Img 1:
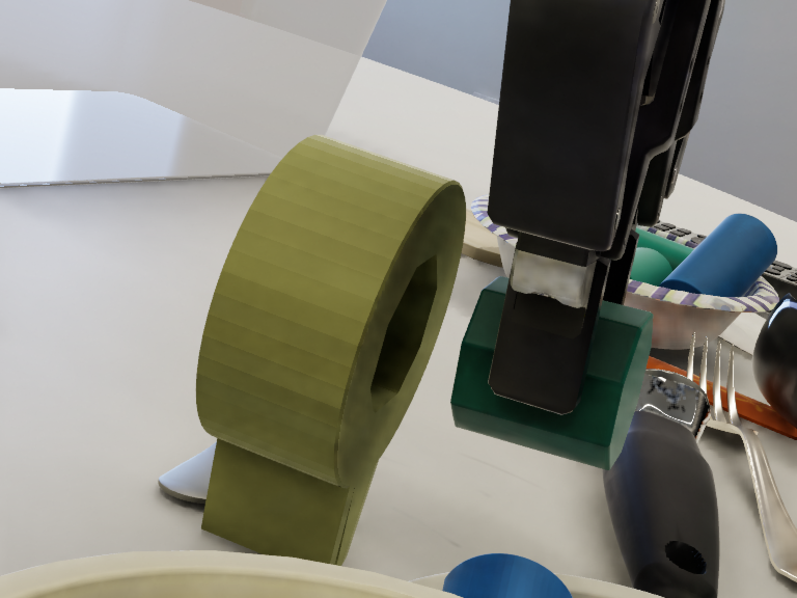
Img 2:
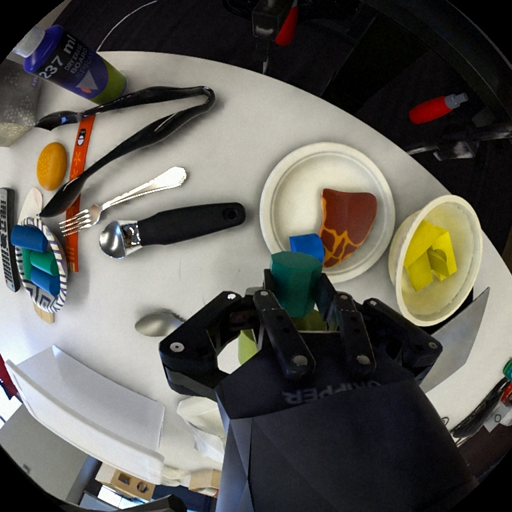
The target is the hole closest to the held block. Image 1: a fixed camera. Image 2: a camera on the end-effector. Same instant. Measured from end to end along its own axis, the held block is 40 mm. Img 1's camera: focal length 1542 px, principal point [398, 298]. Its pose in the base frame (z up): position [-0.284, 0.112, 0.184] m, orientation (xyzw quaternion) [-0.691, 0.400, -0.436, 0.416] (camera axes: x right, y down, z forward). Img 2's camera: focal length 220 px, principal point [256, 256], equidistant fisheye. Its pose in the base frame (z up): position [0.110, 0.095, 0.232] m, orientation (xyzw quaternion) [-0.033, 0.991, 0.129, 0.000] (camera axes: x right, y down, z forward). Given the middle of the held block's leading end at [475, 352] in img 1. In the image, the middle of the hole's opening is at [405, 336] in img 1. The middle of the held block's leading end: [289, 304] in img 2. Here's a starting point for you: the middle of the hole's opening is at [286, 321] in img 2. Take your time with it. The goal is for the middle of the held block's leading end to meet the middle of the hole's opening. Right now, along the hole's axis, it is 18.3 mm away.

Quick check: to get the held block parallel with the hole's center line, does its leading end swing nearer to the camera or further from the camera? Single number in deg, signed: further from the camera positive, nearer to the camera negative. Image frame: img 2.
-5
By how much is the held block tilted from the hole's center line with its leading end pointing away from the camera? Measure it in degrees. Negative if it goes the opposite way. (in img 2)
5
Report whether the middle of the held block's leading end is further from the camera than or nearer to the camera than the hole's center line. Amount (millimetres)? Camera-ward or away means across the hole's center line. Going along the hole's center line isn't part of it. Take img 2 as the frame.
2.2 mm nearer
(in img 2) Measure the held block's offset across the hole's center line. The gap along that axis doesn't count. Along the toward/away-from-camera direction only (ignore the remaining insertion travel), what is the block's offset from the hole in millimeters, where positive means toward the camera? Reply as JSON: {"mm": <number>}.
{"mm": 2.2}
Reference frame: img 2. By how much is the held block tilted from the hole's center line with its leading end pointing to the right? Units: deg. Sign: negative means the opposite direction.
-1
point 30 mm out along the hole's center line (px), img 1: [516, 377]
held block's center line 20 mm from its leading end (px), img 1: [552, 373]
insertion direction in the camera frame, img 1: [-0.92, -0.33, 0.23]
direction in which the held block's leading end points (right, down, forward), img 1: [-0.93, -0.24, 0.26]
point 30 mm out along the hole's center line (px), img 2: [291, 290]
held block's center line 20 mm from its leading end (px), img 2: [293, 283]
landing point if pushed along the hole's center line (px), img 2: [286, 323]
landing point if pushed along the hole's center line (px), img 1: [407, 327]
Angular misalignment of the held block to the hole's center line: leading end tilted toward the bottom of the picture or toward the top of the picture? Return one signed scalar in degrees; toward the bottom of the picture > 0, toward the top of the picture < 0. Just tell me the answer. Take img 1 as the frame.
5
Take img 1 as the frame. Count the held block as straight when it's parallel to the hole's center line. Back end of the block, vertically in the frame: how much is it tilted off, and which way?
5°, up
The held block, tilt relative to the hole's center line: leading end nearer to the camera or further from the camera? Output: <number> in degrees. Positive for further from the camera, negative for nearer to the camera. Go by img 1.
2
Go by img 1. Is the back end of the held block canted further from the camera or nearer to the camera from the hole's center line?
nearer
